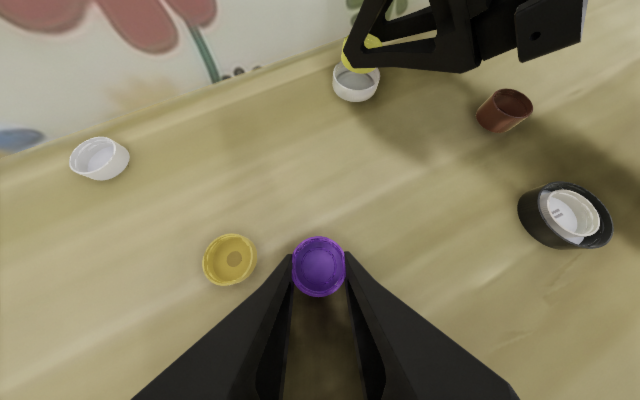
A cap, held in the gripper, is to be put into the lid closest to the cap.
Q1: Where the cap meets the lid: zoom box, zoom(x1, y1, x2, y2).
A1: zoom(310, 20, 410, 120)
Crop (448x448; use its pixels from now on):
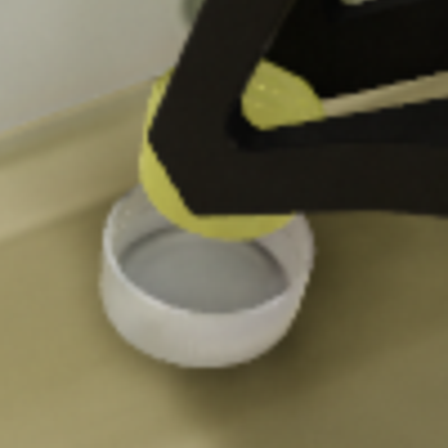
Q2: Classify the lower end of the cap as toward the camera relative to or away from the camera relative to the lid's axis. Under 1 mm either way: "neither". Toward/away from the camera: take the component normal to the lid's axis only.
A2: neither
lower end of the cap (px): (221,180)
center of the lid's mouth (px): (209,239)
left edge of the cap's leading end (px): (139,163)
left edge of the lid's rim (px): (110,225)
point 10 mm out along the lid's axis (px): (219,185)
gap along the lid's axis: 11 mm
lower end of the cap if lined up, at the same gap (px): (220,179)
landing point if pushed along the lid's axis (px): (210,240)
